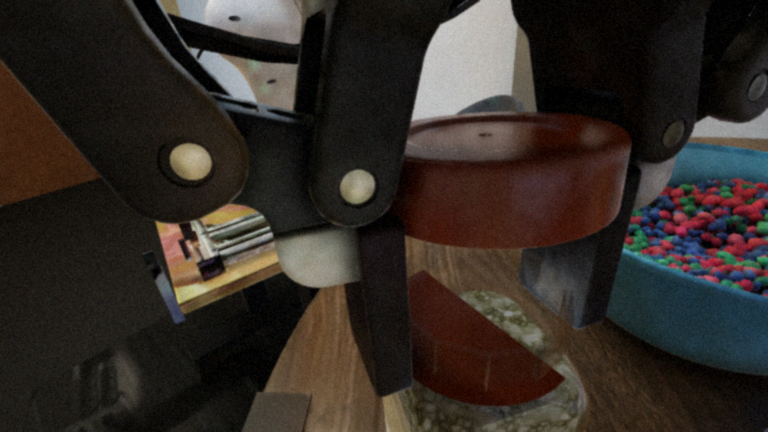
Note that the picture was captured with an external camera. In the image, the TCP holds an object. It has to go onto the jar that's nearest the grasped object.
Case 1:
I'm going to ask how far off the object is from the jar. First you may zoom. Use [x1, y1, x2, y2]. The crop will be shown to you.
[290, 62, 660, 432]
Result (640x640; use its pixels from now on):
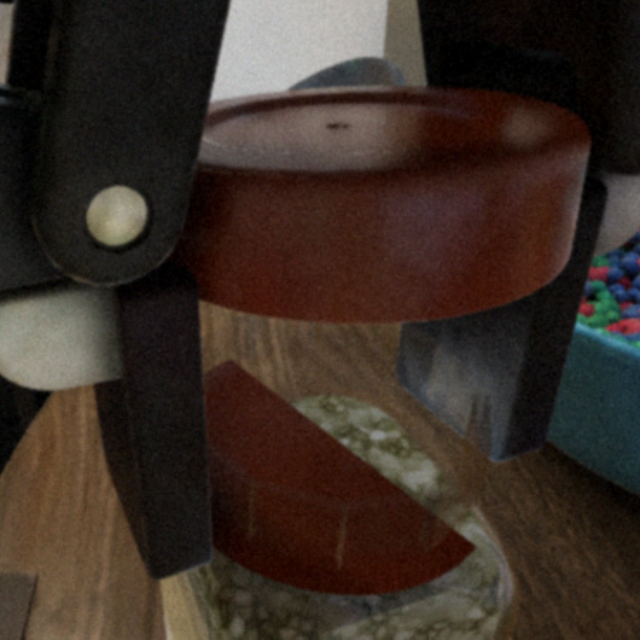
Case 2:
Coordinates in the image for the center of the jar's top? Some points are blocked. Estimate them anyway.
[325, 386]
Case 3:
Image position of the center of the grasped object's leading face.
[334, 228]
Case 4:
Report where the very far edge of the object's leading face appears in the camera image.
[340, 174]
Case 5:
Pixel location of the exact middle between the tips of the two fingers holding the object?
[315, 469]
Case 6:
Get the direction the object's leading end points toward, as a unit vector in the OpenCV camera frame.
[0.08, 0.92, 0.39]
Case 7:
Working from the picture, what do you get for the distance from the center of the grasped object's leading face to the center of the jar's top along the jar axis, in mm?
22.4 mm
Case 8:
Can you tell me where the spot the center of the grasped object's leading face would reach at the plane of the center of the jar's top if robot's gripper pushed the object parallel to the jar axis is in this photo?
[321, 386]
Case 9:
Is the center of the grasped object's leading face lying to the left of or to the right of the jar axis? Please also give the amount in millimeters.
Left, 0.5 mm
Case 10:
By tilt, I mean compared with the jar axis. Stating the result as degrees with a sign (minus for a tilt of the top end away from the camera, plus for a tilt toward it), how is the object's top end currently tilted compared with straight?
-6°
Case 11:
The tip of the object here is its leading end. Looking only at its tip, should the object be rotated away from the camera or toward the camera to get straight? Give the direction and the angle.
Away from the camera, 6°
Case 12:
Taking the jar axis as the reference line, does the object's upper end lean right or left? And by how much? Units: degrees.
Left, 3°
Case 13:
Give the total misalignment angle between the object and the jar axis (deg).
6°
